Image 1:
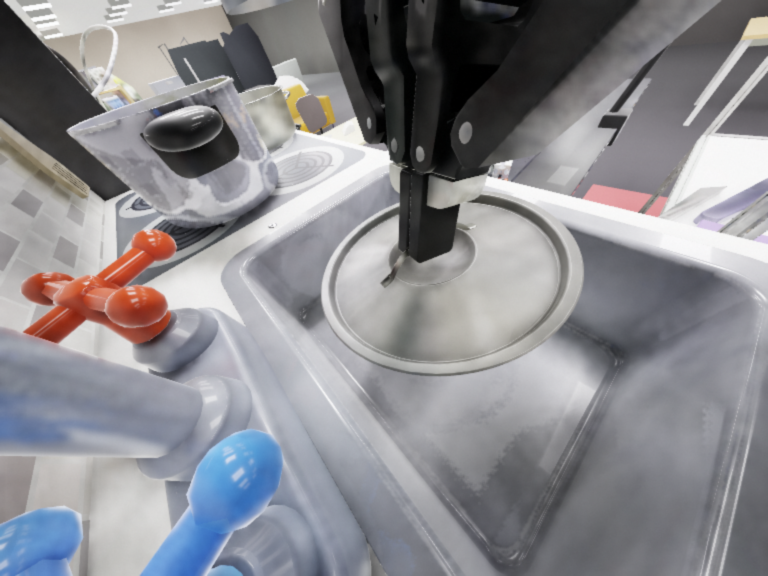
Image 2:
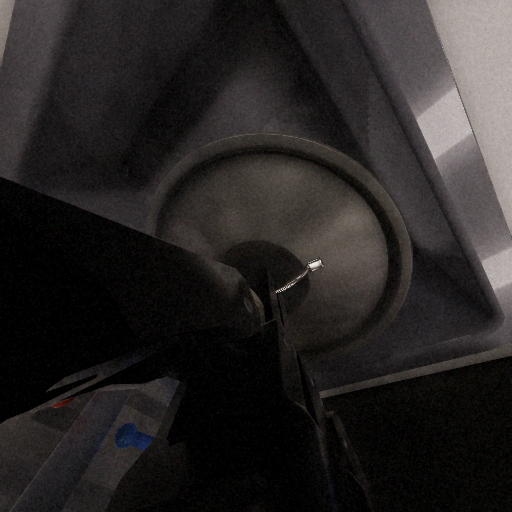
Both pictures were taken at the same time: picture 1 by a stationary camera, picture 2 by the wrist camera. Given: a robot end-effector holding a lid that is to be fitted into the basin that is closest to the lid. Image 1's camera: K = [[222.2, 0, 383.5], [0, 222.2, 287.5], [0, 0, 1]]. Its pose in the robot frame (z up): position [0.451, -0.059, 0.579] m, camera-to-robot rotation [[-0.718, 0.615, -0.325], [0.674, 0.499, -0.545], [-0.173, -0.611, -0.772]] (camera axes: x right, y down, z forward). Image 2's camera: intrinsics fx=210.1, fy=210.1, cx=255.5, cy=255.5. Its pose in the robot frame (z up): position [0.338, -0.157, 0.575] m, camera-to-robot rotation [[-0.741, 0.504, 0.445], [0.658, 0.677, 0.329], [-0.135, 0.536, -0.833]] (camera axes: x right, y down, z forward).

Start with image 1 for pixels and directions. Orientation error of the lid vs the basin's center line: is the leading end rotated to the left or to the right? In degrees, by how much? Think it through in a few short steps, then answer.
Leading end at [432, 265]
10 mm back along its center line: [429, 251]
If it were straight, that would be at [432, 251]
The difference has a component of 2.2 px to the left
At about 2.02 px/mm, that's 2.2 / 2.02 = 1.1 mm
Its rear end leans asin(1.1 / 10) = 6° that way, so its leading end points to the right
So: 6 deg right
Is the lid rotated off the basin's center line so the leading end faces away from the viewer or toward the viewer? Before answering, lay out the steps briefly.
If it were straight, the lid would be seen about 43° from end-on
It's seen about 45° from end-on
Its rear end leans 45 - 43 = 2° away from the viewer, so its leading end points toward the viewer
So: Toward
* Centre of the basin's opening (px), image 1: [428, 273]
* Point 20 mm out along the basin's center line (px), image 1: [427, 246]
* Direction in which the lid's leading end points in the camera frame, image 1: [0.28, 0.63, 0.73]
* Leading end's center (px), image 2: [264, 271]
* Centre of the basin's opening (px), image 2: [261, 262]
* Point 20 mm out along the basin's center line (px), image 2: [257, 287]
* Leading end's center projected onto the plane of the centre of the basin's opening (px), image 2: [265, 263]
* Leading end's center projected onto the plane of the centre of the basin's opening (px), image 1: [432, 273]
